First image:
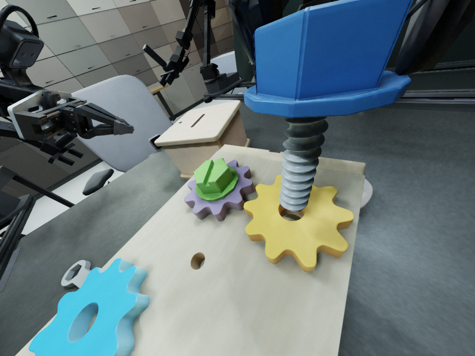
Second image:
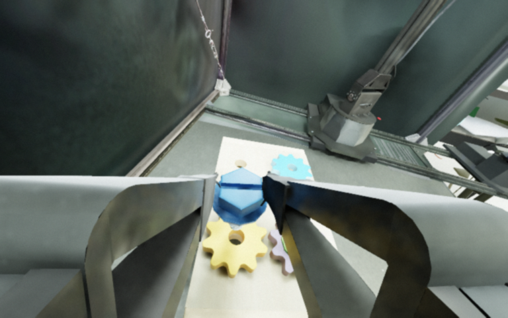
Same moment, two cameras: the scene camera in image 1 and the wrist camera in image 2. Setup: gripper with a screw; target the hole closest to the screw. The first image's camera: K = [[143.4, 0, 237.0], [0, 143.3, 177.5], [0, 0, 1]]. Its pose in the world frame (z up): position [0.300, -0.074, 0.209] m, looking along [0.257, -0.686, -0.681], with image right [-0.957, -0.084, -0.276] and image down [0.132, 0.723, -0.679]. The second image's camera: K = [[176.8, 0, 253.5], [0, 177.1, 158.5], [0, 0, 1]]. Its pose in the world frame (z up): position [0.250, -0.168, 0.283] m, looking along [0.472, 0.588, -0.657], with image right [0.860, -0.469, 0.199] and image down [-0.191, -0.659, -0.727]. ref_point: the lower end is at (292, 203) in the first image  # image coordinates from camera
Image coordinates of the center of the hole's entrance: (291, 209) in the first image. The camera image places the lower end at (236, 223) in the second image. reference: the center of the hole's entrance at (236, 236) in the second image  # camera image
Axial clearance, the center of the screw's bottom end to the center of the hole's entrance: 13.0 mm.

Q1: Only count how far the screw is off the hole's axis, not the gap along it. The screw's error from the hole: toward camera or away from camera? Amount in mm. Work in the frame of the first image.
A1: Toward camera, 4.6 mm.
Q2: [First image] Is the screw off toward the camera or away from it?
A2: toward
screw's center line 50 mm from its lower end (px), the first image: (313, 64)
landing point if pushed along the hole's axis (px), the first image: (292, 217)
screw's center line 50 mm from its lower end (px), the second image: (241, 193)
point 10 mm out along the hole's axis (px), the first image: (290, 198)
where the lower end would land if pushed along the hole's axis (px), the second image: (234, 231)
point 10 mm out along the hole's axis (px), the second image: (238, 231)
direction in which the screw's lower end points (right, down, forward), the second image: [-0.13, 0.63, 0.77]
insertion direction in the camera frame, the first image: [0.28, 0.68, 0.68]
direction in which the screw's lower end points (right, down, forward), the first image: [0.14, 0.76, 0.64]
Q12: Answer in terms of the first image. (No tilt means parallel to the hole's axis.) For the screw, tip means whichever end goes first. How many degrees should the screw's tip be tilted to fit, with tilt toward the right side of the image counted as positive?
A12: 6°
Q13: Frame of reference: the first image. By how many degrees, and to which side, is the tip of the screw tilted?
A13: 6° to the left
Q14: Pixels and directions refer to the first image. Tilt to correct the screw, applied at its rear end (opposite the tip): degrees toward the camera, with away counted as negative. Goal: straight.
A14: 7°
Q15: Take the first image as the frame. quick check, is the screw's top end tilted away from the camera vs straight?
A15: yes
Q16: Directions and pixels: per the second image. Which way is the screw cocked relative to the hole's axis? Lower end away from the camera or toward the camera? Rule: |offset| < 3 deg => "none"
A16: away
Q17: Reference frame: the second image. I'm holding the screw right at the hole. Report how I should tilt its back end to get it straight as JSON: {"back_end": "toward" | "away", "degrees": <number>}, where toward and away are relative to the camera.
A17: {"back_end": "away", "degrees": 9}
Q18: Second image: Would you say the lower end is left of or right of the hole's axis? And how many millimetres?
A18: left, 2.9 mm
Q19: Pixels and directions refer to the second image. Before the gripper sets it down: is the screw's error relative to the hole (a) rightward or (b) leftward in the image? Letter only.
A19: b
